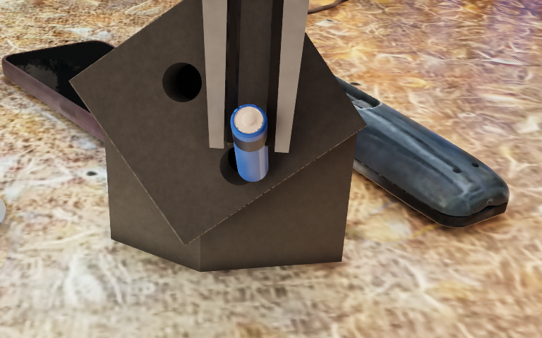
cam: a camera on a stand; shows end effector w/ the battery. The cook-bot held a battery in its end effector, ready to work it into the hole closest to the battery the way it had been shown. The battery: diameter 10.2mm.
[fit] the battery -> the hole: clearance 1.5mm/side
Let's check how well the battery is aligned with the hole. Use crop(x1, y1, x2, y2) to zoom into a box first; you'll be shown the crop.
crop(190, 120, 310, 240)
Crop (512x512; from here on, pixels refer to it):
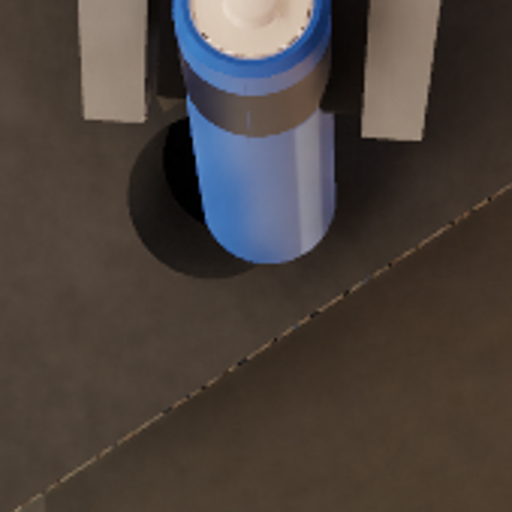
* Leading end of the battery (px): (269, 204)
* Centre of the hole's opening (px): (210, 197)
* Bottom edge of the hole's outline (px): (211, 279)
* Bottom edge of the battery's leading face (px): (268, 267)
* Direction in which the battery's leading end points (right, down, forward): [0.00, 0.31, 0.95]
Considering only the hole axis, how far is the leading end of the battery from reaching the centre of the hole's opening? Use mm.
Can't tell exactly from nearly end-on: probably 0 to 24 mm. A look from the side would help.
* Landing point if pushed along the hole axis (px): (271, 200)
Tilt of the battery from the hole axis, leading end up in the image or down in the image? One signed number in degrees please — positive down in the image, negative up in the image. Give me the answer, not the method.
26
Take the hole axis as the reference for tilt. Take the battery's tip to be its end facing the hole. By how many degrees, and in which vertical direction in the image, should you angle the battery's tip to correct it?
26° up
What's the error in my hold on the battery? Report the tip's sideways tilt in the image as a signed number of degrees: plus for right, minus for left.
-2°
